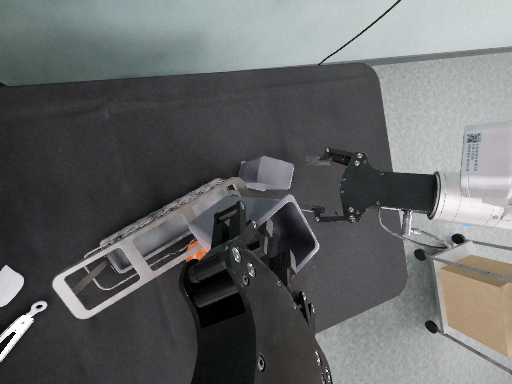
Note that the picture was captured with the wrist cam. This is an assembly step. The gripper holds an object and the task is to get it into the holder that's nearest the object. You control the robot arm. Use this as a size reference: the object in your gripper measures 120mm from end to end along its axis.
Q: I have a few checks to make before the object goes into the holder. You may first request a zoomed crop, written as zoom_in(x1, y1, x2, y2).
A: zoom_in(180, 130, 360, 310)
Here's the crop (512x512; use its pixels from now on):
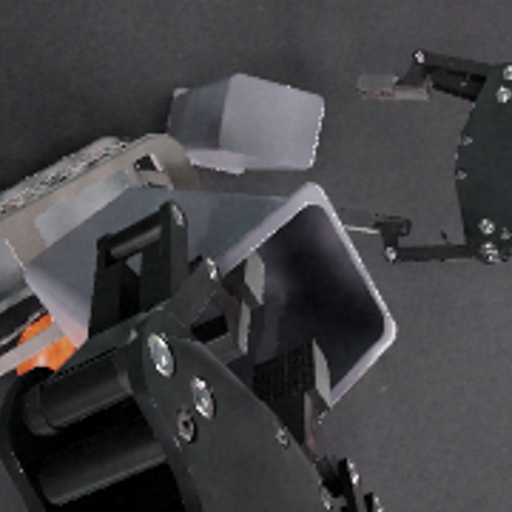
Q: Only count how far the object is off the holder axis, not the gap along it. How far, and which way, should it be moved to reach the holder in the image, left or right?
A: 8.7 mm right
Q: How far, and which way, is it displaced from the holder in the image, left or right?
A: 8.7 mm left
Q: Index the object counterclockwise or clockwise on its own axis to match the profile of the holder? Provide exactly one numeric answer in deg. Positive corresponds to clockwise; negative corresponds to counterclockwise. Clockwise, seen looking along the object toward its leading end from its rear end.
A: 5
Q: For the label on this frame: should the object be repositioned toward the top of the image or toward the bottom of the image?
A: Top
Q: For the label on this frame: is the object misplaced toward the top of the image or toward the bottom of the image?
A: Bottom
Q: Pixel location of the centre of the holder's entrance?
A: x=118, y=227
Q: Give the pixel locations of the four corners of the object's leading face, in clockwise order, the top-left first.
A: x=16, y=269, x=138, y=180, x=191, y=263, x=80, y=355
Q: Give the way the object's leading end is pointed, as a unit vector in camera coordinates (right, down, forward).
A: [-0.47, -0.03, 0.88]
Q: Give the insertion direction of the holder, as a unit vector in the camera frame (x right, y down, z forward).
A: [-0.30, -0.02, 0.95]
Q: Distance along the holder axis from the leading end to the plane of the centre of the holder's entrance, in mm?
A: Can't tell exactly from nearly end-on: roughly 26 to 57 mm. A side view would settle it.
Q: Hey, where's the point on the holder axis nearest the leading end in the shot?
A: x=131, y=235
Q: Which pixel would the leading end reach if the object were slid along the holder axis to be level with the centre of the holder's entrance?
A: x=99, y=254
